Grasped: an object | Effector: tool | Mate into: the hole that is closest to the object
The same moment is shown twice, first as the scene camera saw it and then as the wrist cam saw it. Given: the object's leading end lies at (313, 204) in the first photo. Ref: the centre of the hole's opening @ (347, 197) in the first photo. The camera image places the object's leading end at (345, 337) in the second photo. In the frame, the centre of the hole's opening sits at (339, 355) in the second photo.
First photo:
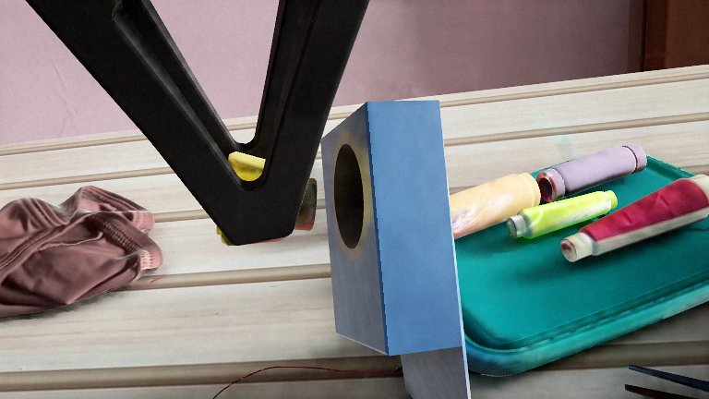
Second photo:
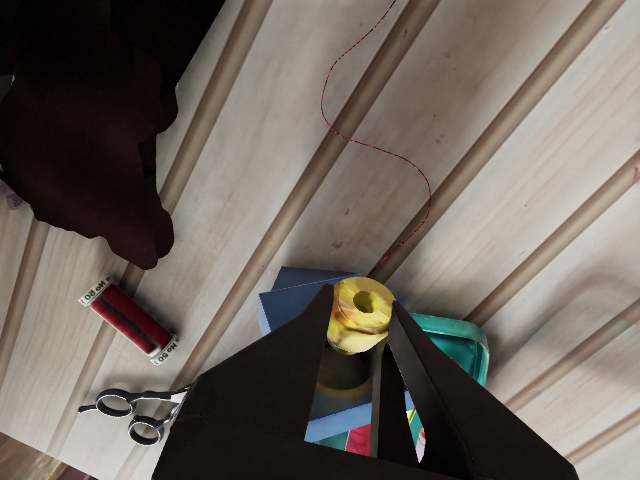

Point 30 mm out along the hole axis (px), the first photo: (227, 204)
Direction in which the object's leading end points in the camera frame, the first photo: [0.98, 0.06, 0.17]
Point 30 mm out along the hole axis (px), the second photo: (352, 302)
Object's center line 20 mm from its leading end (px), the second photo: (363, 306)
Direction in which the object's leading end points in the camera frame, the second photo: [-0.25, 0.67, 0.70]
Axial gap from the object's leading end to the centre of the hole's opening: 8.5 mm
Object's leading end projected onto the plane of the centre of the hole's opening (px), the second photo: (342, 351)
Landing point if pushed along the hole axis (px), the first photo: (346, 202)
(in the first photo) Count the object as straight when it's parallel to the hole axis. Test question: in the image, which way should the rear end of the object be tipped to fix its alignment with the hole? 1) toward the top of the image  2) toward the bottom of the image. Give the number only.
2
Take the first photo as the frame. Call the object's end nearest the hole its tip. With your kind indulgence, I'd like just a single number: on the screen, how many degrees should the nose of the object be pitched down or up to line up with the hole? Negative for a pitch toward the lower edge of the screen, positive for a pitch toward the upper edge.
+7°
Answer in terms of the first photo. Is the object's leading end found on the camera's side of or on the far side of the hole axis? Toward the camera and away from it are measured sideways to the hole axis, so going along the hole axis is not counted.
Far side
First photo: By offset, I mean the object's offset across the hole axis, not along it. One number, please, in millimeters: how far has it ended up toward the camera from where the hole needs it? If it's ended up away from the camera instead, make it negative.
-1.6 mm
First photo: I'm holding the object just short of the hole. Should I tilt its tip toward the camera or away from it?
Away from the camera.
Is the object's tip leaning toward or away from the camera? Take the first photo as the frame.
It's leaning toward the camera.
